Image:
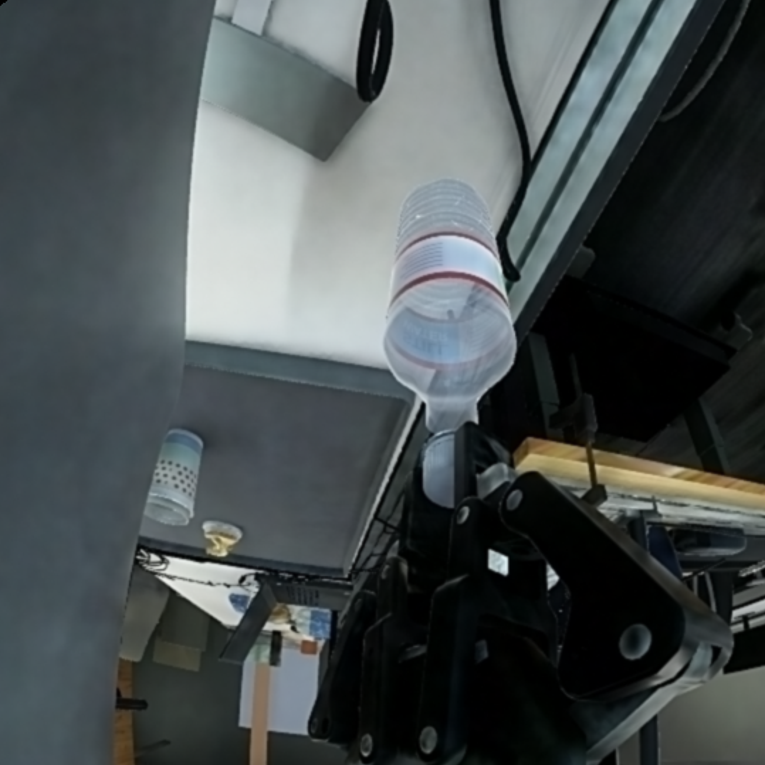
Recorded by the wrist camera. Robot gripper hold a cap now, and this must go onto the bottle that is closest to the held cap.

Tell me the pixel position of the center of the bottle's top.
(451, 400)
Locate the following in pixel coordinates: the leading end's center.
(457, 454)
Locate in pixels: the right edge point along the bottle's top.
(478, 400)
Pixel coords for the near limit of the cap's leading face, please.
(456, 427)
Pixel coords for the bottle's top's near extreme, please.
(450, 383)
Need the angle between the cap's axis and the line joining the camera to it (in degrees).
46°
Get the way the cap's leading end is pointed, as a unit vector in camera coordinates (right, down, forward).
[0.01, -0.71, 0.70]
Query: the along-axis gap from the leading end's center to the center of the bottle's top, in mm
34.6 mm
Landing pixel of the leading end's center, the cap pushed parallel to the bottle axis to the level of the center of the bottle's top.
(454, 384)
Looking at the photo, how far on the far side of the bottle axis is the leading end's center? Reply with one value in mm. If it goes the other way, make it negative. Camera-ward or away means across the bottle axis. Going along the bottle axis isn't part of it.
-11.1
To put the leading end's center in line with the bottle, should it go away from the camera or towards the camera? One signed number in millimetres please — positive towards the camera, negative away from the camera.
-11.1
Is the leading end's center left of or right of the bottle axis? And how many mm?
right, 1.7 mm
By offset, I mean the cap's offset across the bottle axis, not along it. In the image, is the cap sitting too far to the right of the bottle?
Yes
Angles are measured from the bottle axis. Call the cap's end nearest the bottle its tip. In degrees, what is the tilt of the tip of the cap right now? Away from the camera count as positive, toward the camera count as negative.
+13°
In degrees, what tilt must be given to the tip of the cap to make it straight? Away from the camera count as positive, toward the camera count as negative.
-13°
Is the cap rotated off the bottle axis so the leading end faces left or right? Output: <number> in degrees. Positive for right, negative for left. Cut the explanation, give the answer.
-1
